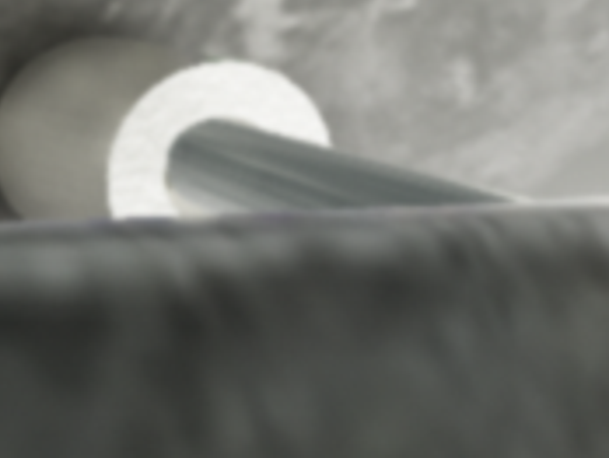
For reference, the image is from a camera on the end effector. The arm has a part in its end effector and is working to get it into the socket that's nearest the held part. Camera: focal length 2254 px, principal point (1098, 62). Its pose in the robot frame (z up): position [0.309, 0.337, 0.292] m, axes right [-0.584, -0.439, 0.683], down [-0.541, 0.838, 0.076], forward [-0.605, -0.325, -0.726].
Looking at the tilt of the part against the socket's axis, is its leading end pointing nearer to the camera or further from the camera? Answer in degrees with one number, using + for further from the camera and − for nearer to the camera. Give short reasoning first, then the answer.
If it were straight, the part would be seen about 23° from end-on
It's seen about 12° from end-on
Its rear end leans 23 - 12 = 11° nearer to the camera, so its leading end points further from the camera
Answer: 11
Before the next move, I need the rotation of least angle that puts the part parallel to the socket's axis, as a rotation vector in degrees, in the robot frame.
[4, -10, 0]
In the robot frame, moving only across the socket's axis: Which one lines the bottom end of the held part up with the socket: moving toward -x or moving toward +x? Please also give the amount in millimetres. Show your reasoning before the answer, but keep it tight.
Move toward the bottom of the picture ≈ 0.9 mm, along [-0.27, 0.96, 0.00]
Move further from the camera ≈ 3.3 mm, along [-0.96, -0.27, 0.00]
x: 0.9 × -0.27 + 3.3 × -0.96 = -3.4 mm
Answer: 3.4 mm -x
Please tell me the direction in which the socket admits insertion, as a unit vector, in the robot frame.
[0.00, 0.00, -1.00]
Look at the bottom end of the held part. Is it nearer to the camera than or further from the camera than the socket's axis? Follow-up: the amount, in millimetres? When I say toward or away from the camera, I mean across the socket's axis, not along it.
3.3 mm nearer
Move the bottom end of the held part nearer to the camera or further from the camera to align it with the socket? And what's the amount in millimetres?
3.3 mm further
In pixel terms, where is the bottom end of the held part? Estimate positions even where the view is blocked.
(214, 163)
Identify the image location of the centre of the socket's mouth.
(223, 174)
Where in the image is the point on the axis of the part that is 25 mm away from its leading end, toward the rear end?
(266, 181)
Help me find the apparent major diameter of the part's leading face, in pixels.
97
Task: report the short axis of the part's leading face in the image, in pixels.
90
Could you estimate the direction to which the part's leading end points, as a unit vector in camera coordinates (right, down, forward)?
[-0.54, -0.04, 0.84]
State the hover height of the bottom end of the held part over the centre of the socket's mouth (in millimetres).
4.5
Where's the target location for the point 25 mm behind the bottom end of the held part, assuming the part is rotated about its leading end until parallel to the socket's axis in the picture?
(311, 190)
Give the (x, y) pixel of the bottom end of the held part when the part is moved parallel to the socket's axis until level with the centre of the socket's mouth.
(198, 159)
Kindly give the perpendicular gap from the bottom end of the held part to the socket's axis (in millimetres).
3.4
